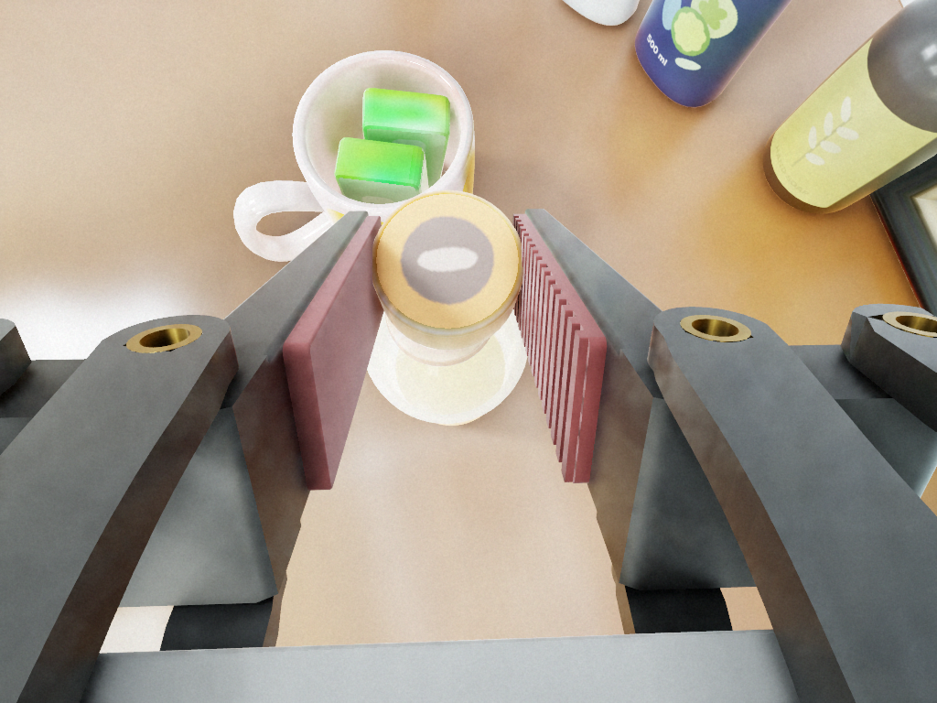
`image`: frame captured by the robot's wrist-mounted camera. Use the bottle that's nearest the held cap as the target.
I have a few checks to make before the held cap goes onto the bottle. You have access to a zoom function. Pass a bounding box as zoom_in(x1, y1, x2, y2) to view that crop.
zoom_in(310, 140, 590, 420)
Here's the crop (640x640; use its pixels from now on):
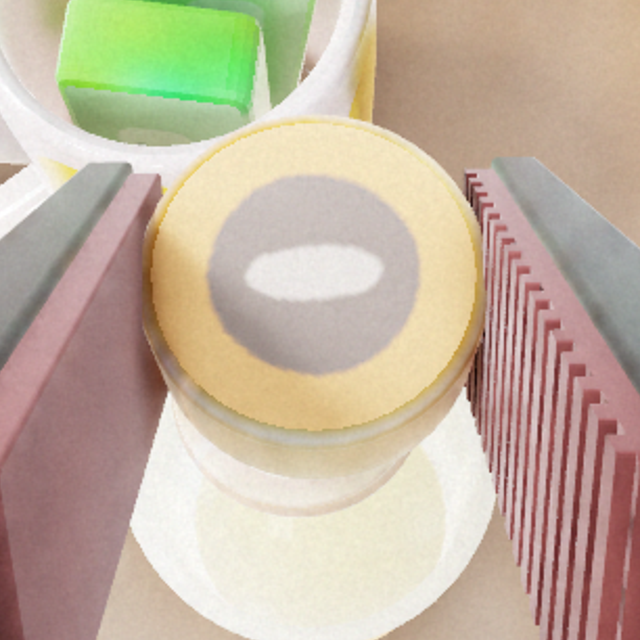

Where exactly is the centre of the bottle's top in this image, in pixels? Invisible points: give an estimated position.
(297, 381)

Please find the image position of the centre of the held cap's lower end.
(316, 322)

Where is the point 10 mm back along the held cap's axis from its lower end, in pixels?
(314, 287)

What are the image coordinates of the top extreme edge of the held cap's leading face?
(317, 173)

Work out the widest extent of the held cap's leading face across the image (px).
322

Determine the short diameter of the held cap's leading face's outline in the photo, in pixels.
304

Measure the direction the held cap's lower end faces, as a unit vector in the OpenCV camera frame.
[-0.03, 0.20, 0.98]

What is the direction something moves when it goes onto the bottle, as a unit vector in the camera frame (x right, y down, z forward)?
[-0.01, 0.16, 0.99]

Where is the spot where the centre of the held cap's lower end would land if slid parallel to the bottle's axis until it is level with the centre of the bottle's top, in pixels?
(323, 403)

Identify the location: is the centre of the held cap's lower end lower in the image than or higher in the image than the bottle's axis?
lower

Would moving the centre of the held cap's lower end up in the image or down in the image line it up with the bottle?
up

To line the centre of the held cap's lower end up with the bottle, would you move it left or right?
left

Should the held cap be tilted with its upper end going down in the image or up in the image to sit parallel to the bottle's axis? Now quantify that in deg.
2 degrees down
